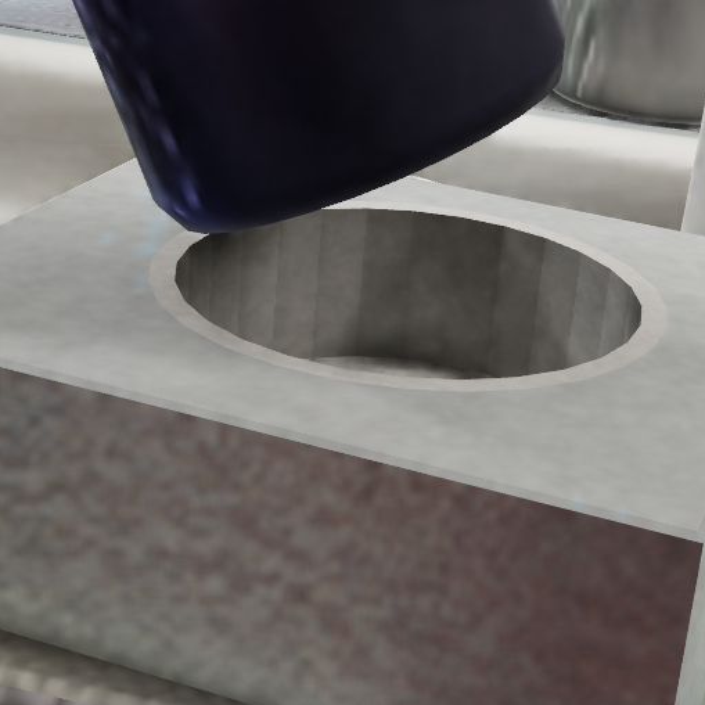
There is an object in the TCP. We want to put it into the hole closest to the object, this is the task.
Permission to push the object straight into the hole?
No. Swing the object's tail end 26 degrees to the right and 3 degrees toward the viewer, pivoting on its bottom. Shift the object 6.5 mm to the right. Then slide it straight in.
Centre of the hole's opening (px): (409, 284)
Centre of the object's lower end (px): (369, 143)
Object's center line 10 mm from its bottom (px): (338, 67)
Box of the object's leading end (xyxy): [176, 59, 566, 236]
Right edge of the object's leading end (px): (567, 67)
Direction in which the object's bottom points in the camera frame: [0.37, 0.87, 0.33]
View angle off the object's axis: 79 degrees
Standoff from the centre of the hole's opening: 18.3 mm
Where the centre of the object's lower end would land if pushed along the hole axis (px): (357, 283)
